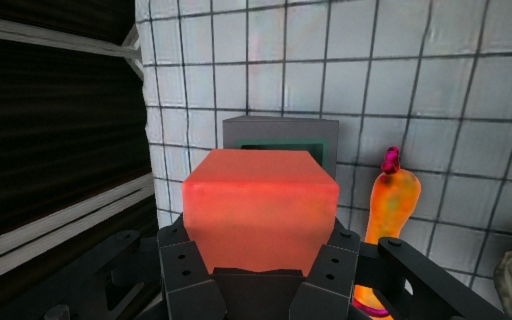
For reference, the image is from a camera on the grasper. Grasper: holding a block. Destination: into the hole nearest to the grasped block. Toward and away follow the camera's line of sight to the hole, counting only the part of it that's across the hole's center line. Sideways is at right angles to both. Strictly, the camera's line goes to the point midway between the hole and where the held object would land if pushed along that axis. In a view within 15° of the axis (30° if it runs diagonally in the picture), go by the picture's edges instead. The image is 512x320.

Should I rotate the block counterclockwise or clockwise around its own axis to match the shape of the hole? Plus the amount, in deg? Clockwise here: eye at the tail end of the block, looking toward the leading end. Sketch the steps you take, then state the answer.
Across its leading end, its midline runs from (212, 192) to (304, 195)
Matched to the hole, that would run from (213, 193) to (304, 194)
So it's rolled about 1° clockwise
=> Counterclockwise, 1°
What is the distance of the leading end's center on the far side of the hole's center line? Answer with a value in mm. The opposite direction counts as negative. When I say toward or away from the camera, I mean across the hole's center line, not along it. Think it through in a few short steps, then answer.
Leading end at (258, 194), hole at (282, 184)
Gap along the axis ≈ 22.6 mm
Pushed straight in, it lands at (255, 185)
Its miss has a component of 13.5 px towards the camera
Scale that way ≈ 1.11 px/mm
Offset = 13.5 / 1.11 = 12.2 mm
=> -12.2
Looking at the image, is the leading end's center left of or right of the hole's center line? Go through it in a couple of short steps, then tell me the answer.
Leading end at (258, 194), hole at (282, 184)
Gap along the axis ≈ 22.6 mm
Pushed straight in, it lands at (255, 185)
Its miss has a component of 23.6 px left
Scale that way ≈ 1.17 px/mm
Offset = 23.6 / 1.17 = 20.2 mm
=> Left
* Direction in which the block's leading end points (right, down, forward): [0.02, -0.28, 0.96]
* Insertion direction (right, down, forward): [-0.12, -0.19, 0.97]
